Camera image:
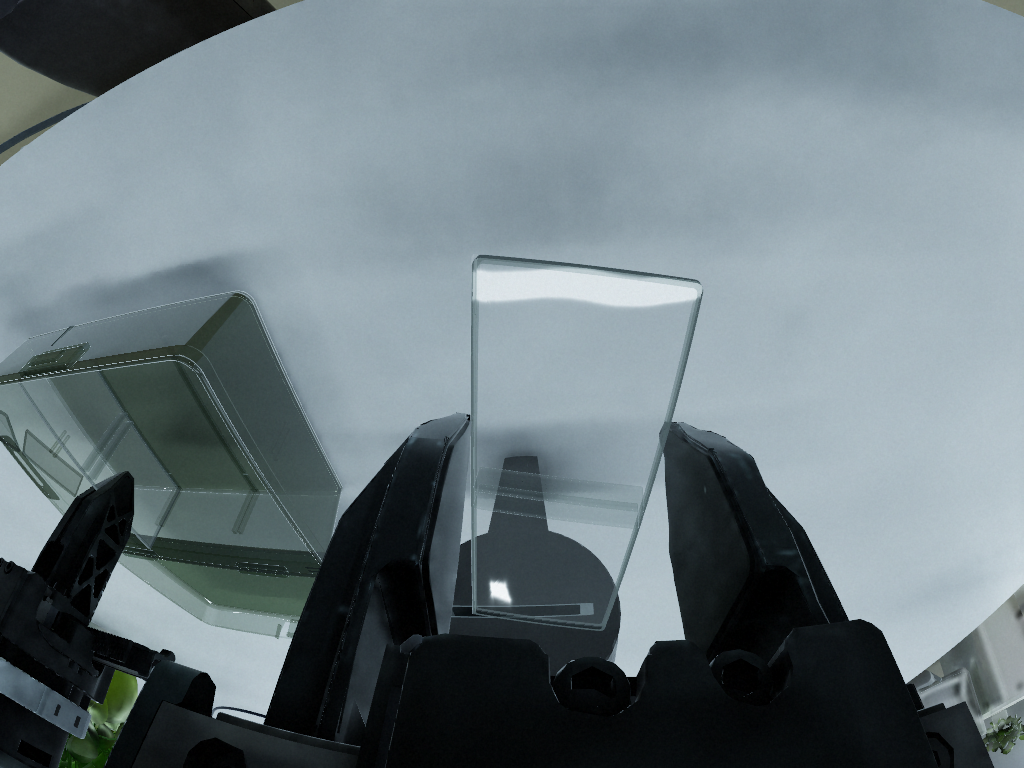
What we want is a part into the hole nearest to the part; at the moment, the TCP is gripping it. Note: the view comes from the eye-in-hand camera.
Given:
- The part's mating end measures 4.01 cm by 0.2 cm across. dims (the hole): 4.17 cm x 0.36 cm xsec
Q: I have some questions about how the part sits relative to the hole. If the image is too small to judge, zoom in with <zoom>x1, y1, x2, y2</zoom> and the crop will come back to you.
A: <zoom>310, 140, 930, 760</zoom>
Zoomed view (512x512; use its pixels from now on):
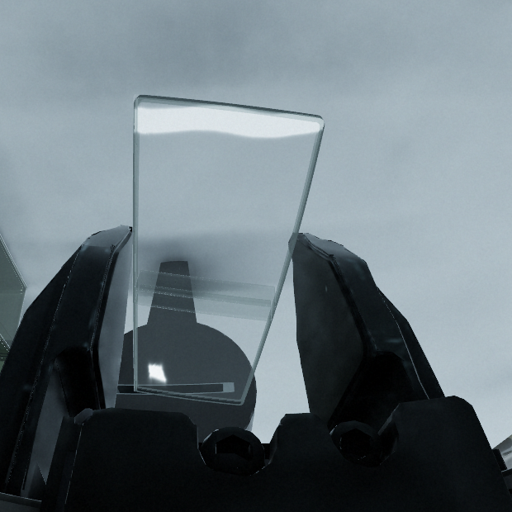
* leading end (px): (188,397)
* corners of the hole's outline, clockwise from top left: (116,385), (223,383), (223,391), (115,393)
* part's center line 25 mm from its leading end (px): (195,358)
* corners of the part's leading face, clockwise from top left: (136,387), (241,401), (241,405), (135,391)
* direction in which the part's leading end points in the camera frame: [-0.05, 0.84, 0.54]
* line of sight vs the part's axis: 31.1 deg
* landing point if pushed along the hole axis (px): (189,402)
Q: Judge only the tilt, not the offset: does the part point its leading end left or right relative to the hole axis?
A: left
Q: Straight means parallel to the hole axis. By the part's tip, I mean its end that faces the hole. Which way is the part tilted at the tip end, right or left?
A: Left
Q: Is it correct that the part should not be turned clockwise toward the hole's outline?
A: Yes
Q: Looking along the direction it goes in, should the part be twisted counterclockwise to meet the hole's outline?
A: Yes.
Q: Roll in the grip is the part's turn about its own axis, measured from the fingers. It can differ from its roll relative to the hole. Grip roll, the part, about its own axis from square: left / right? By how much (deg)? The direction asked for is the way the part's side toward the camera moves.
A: 5.1 deg left
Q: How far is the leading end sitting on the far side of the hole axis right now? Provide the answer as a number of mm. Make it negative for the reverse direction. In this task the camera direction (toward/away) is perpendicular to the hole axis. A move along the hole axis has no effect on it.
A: -7.7
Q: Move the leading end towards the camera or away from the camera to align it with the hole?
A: away
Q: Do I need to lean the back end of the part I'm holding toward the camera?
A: Yes.
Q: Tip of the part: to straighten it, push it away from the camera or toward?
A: Away
